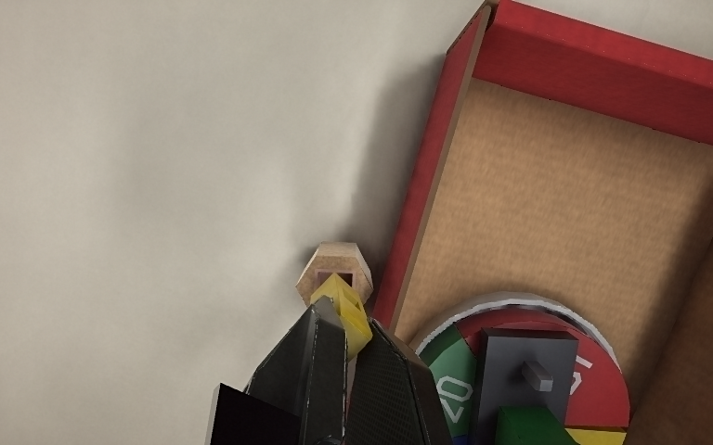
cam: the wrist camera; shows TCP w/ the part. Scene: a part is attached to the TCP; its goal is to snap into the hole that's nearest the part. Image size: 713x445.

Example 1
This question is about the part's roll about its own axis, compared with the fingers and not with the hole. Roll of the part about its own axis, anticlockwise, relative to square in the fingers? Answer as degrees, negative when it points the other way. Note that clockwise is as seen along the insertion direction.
-15
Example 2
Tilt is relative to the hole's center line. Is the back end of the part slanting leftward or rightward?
It slants rightward.
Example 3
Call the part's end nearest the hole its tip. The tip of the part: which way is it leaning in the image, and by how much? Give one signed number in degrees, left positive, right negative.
6°
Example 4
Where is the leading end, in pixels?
[334, 295]
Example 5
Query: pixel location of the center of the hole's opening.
[334, 289]
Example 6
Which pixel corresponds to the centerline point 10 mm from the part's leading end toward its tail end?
[336, 304]
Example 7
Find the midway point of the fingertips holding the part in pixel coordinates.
[347, 313]
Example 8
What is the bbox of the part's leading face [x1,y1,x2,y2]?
[310, 271, 358, 318]
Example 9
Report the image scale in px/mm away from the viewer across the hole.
2.2
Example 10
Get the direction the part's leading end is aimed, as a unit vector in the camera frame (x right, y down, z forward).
[-0.12, -0.12, 0.99]
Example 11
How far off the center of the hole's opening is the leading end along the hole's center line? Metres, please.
0.0060 m
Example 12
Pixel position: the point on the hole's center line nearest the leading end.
[333, 294]
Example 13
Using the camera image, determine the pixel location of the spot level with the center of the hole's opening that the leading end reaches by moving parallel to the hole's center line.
[335, 289]
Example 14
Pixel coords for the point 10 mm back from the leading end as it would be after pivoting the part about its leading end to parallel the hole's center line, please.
[333, 305]
